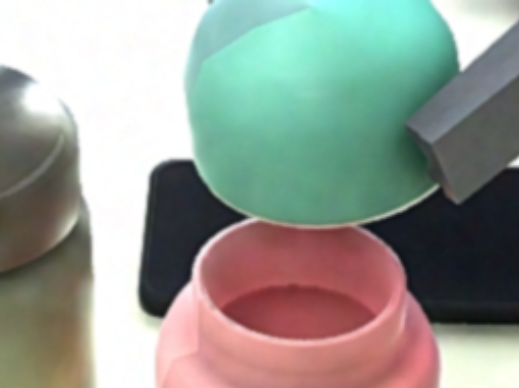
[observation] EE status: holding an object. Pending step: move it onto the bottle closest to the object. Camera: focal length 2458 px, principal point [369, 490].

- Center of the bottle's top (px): [298, 278]
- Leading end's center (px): [330, 141]
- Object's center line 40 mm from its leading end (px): [312, 10]
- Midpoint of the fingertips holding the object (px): [298, 118]
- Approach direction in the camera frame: [-0.03, 0.74, 0.67]
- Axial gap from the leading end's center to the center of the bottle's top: 24.5 mm
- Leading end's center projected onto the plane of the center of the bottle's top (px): [328, 219]

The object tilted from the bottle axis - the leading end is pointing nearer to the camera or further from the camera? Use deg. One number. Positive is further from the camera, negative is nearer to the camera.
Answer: 2

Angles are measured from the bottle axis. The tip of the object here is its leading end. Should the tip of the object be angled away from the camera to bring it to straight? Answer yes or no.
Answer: no

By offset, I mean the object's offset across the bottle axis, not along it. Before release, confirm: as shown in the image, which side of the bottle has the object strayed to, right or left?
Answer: Right

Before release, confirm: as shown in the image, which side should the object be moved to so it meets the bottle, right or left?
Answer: Left

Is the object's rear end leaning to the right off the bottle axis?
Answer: No

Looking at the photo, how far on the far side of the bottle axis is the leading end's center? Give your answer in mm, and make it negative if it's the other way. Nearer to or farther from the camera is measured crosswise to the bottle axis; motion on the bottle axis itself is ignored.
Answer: 25.9

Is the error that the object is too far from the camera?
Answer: Yes
